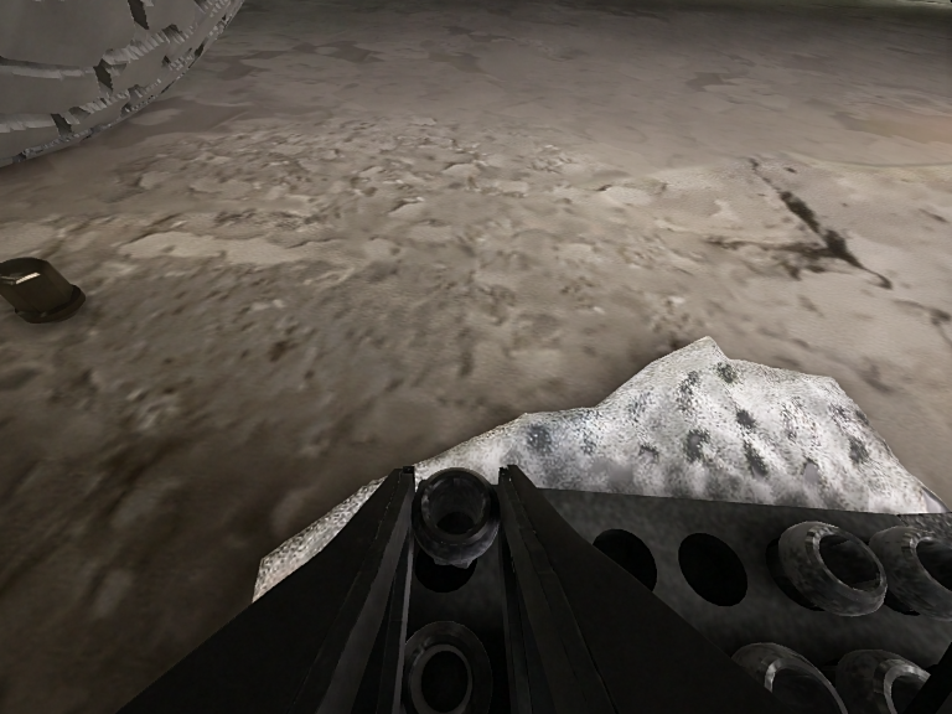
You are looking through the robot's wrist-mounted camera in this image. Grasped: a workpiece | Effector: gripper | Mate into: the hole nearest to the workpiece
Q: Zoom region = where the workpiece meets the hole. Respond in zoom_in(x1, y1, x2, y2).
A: zoom_in(360, 440, 560, 640)
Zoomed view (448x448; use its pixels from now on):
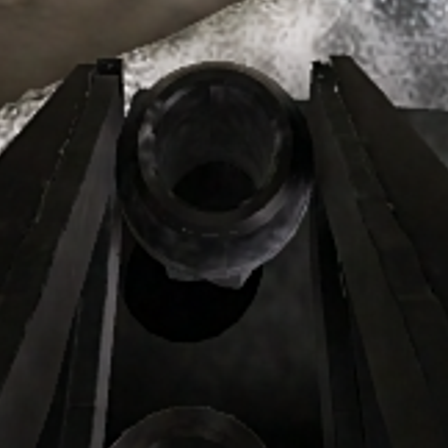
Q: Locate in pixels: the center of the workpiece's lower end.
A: [214, 218]
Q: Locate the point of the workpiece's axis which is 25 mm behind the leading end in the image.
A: [215, 153]
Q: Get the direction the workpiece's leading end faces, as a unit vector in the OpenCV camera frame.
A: [-0.05, 0.64, 0.76]
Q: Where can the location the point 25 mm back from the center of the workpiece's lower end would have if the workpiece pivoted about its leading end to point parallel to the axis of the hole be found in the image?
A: [215, 151]
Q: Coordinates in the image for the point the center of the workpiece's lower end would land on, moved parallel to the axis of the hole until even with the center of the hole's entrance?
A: [214, 220]
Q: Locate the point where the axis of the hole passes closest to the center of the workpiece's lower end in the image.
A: [190, 255]
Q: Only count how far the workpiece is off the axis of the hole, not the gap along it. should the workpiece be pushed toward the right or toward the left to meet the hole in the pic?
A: toward the left
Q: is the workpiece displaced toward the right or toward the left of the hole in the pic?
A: toward the right
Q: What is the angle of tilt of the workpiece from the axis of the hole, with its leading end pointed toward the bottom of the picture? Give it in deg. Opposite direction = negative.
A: 0
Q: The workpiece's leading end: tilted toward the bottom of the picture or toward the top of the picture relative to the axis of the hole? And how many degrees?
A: 0 deg
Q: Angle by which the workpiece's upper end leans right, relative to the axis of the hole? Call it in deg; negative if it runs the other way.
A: 0
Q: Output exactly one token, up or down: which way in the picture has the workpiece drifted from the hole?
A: up
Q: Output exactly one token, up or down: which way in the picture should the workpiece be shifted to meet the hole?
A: down
